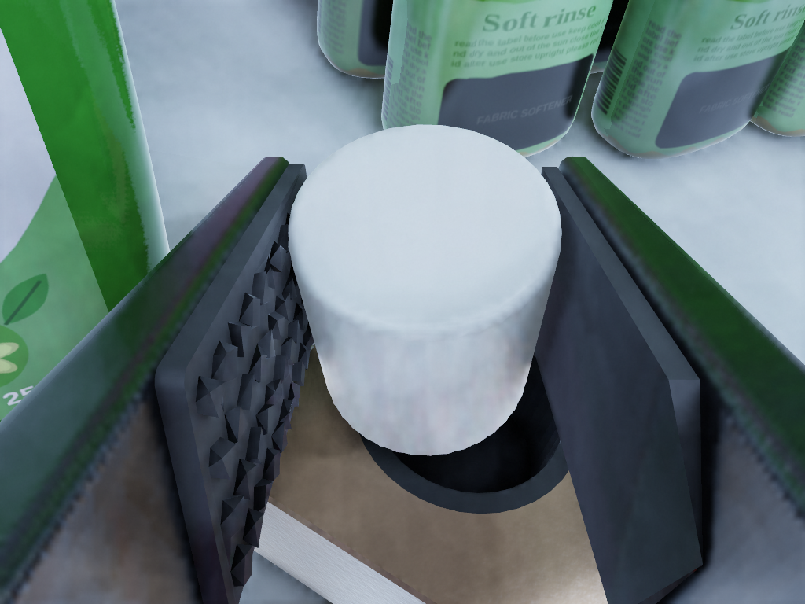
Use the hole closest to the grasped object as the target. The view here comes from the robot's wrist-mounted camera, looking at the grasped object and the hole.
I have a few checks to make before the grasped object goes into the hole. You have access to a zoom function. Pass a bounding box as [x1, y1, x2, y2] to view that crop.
[170, 60, 660, 550]
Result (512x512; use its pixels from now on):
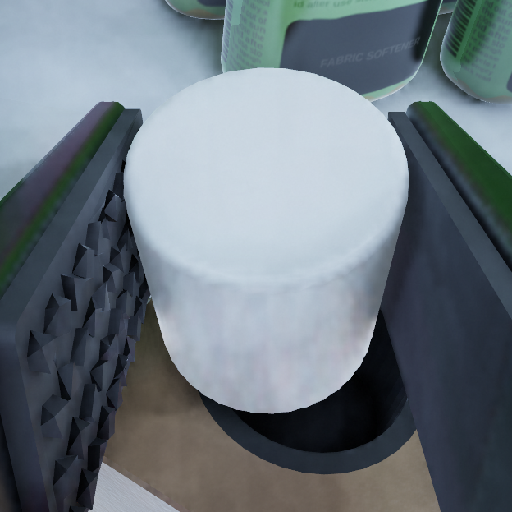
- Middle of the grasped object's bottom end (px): (266, 314)
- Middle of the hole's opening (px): (311, 355)
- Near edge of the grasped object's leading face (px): (237, 412)
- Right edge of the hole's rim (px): (410, 386)
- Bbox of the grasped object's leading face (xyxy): [162, 229, 372, 416]
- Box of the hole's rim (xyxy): [211, 276, 410, 452]
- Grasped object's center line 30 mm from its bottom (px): (265, 184)
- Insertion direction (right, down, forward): [-0.10, 0.64, 0.76]
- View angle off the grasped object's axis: 28 deg
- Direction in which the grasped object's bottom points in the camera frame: [0.04, 0.55, 0.84]
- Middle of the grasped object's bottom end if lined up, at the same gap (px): (325, 316)
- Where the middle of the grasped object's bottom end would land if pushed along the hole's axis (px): (257, 354)

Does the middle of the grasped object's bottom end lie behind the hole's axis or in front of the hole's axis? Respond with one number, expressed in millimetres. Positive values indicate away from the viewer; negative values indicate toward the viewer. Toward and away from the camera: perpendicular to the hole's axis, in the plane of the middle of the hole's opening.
-3

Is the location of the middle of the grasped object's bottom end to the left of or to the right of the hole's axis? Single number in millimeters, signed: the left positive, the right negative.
8

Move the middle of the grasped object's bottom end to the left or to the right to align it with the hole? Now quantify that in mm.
Right, 8 mm

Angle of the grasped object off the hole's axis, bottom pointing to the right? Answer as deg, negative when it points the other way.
6

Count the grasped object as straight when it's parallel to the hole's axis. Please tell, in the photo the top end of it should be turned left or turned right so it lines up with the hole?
right

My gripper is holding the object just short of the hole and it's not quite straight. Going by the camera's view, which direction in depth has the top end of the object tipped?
Toward the camera

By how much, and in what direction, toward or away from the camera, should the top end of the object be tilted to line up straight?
9° away from the camera
